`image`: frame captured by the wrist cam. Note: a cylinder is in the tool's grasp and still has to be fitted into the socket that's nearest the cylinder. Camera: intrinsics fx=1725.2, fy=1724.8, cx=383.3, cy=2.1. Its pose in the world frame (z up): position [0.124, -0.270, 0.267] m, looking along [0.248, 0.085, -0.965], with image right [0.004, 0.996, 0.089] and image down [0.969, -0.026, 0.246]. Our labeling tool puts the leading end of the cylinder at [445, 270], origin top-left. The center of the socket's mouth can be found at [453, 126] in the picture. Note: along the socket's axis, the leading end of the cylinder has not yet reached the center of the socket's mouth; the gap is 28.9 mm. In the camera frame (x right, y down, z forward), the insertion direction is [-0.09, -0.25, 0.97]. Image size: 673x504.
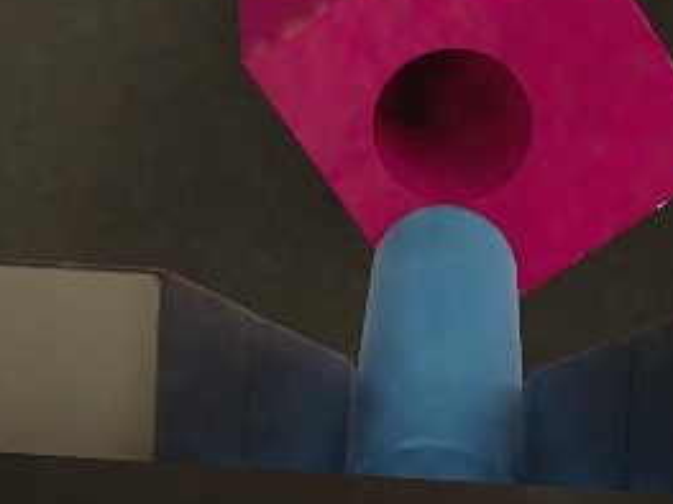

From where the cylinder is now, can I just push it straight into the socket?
Not yet. Tilt the cylinder's rear end 8° right, pivoting on its leading end. Move the cylinder 6.7 mm right and 5.3 mm towards the camera. Then push it straight in.

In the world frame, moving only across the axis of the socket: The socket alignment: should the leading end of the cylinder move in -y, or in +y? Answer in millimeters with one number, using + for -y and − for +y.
-4.6

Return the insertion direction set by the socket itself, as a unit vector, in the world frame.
[0.00, 0.00, -1.00]

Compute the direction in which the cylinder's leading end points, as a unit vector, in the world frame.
[-0.03, 0.14, -0.99]
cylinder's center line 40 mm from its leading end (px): [438, 458]
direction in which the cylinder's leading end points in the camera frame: [0.05, -0.28, 0.96]
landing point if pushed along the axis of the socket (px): [417, 180]
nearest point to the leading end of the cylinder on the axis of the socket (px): [486, 208]
